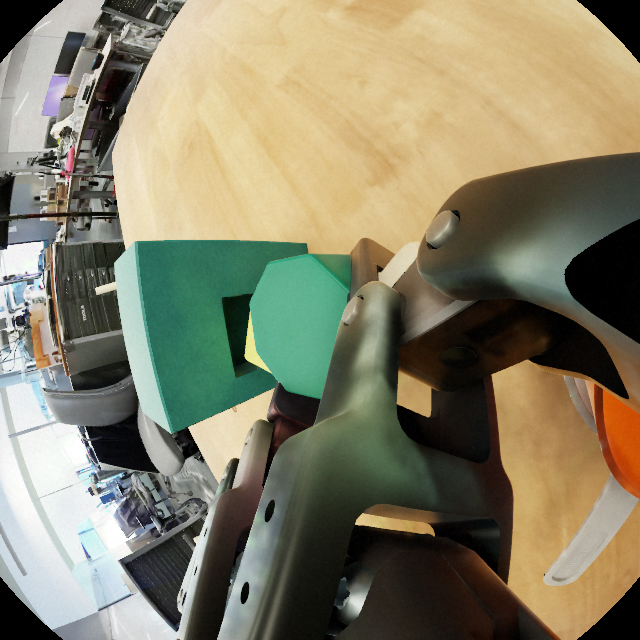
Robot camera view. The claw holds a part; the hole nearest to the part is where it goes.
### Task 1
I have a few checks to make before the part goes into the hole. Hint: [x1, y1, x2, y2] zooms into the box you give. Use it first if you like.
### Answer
[100, 140, 450, 490]
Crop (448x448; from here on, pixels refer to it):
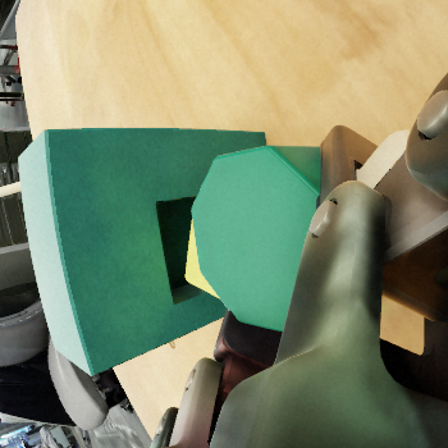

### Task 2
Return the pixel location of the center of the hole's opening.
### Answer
[203, 243]

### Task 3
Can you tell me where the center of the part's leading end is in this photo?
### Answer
[247, 227]

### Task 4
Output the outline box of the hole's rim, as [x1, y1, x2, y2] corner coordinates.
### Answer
[155, 191, 243, 305]

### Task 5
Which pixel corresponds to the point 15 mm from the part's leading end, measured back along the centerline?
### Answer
[291, 227]

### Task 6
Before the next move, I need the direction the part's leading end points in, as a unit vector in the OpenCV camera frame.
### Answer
[-0.78, 0.00, 0.63]

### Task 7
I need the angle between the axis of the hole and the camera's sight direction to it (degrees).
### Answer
40

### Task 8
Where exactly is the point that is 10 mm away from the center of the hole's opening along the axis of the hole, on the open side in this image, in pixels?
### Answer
[220, 243]

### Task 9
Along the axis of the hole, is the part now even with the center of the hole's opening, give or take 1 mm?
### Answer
no

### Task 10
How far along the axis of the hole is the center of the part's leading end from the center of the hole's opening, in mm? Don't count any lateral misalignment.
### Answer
43 mm

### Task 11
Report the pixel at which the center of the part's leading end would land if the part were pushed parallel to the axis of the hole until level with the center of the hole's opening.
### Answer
[160, 233]

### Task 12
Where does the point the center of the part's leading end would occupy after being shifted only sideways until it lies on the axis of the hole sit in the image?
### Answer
[292, 241]

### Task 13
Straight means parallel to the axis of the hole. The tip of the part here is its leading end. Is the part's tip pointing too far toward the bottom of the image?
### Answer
No

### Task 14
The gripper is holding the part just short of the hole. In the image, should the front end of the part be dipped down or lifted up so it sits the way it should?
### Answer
down

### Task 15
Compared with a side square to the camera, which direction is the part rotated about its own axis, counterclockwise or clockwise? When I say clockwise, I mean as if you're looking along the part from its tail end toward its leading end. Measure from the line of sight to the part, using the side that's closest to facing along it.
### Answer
counterclockwise

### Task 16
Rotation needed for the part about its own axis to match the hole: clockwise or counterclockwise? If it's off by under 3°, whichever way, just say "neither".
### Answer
neither

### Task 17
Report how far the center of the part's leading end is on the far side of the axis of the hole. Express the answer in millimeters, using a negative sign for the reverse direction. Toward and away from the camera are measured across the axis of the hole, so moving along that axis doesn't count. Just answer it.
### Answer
-20

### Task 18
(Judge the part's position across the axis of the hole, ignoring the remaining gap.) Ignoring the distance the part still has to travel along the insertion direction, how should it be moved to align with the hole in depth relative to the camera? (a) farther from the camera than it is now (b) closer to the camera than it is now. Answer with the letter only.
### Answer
a

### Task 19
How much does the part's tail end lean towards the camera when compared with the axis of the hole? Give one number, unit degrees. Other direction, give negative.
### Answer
+2
